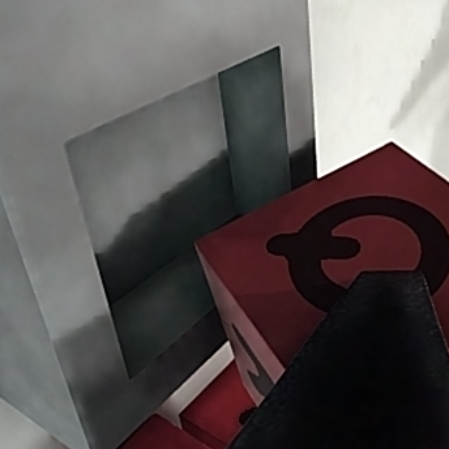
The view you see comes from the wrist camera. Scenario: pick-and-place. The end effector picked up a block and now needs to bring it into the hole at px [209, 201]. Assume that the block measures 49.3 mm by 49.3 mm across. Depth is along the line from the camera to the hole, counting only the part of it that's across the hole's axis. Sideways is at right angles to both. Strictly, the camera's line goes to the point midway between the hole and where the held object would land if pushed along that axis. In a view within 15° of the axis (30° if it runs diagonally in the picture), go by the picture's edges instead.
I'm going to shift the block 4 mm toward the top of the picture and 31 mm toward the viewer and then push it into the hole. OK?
Not yet. Swing the block's back end 19° toward the top of the picture and 13° away from the viewer, pivoting on its leading end. Turn it 9° clockwise, as seen from its back end. Then make that move, and guide it straight in.

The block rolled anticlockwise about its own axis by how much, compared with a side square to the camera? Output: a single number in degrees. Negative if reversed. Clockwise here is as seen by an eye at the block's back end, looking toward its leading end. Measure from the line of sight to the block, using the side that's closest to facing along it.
-21

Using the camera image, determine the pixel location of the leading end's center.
[315, 263]

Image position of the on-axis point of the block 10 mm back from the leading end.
[339, 289]

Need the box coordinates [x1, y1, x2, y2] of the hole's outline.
[62, 44, 295, 381]

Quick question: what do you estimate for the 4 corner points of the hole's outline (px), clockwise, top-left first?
[62, 142], [279, 44], [295, 236], [129, 381]

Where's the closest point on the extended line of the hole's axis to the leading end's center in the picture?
[252, 218]

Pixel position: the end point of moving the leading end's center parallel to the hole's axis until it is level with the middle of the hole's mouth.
[278, 249]
